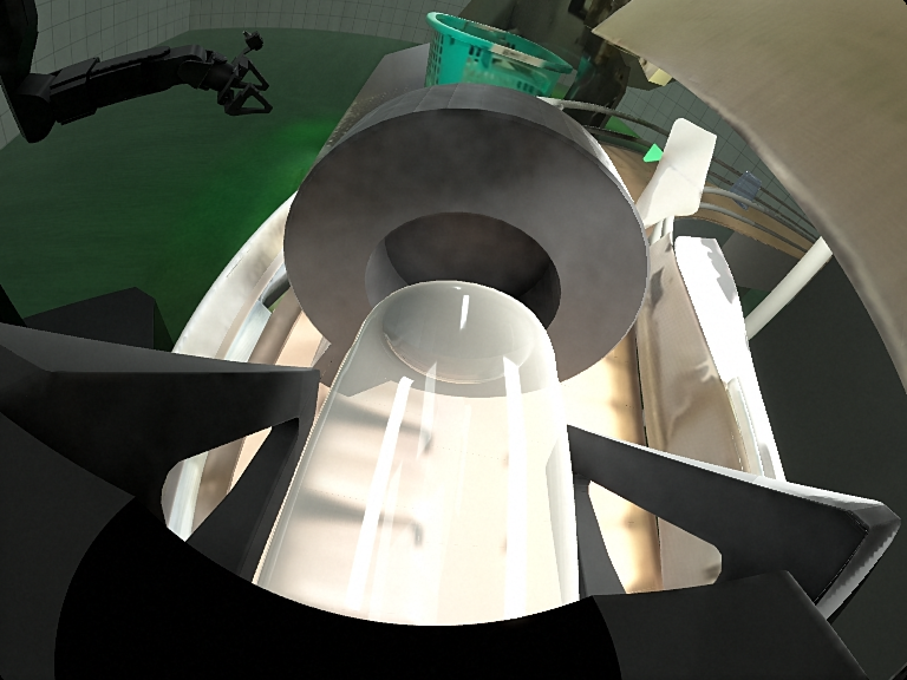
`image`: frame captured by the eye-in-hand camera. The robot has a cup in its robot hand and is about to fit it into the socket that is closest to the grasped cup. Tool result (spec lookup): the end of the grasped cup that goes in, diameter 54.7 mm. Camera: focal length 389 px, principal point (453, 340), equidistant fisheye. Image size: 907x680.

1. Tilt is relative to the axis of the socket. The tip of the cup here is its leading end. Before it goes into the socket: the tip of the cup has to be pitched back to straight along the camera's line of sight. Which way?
Away from the lens

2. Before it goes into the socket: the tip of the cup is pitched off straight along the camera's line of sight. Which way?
Toward the lens

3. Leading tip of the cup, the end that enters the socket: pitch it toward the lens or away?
Away
